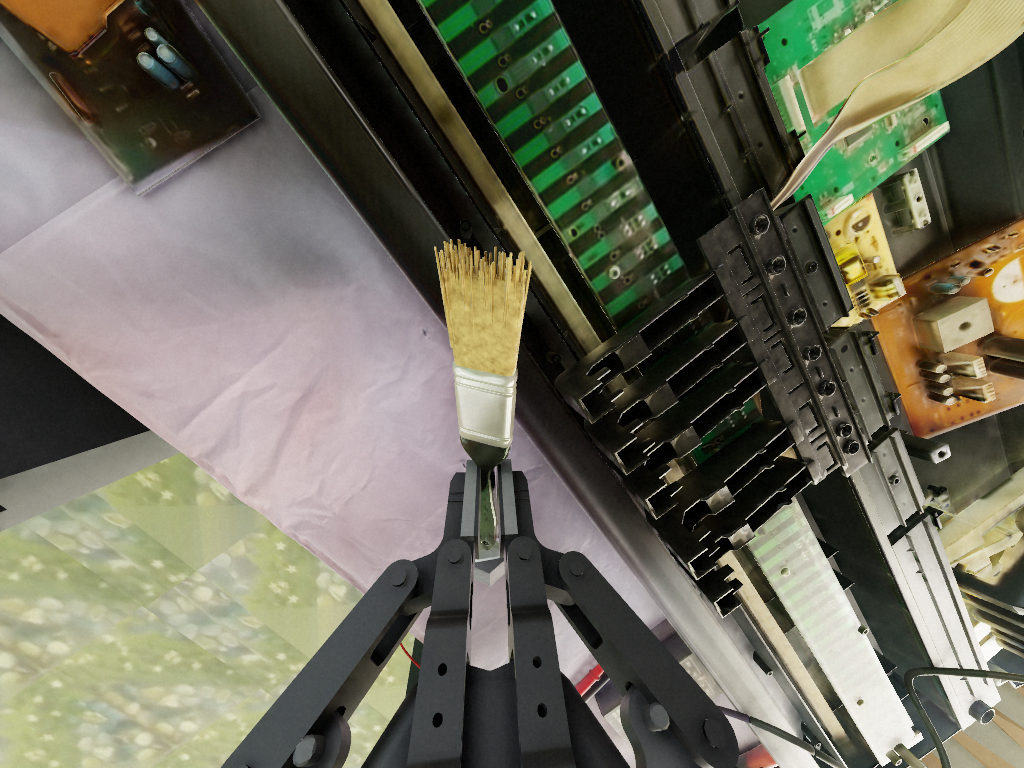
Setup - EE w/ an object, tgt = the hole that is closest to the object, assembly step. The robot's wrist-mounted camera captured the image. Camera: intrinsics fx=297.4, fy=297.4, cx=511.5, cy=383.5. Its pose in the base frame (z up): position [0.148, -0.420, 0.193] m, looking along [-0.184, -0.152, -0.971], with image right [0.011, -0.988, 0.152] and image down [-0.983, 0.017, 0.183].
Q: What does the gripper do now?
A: Twist the object 27° counterclockwise, as seen from its tail end. Shift the object 2.3 mm closer to the camera. Then push it straight in.
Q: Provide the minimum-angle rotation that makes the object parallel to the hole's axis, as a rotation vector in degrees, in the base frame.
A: [-1, -1, 1]
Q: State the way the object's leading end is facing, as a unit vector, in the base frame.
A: [-0.88, -0.04, -0.47]
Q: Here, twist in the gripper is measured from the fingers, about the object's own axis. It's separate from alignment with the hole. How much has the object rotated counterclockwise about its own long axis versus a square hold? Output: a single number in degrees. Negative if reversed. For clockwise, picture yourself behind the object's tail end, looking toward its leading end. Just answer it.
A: -20
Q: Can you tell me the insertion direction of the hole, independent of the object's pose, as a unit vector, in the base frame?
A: [-0.88, -0.06, -0.48]
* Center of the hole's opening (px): (487, 549)
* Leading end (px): (487, 545)
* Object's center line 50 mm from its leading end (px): (486, 504)
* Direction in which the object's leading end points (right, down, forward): [-0.04, 0.78, 0.62]
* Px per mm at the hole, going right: 1.6
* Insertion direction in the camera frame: [-0.03, 0.77, 0.63]
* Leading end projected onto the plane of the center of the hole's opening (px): (487, 546)
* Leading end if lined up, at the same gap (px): (487, 549)
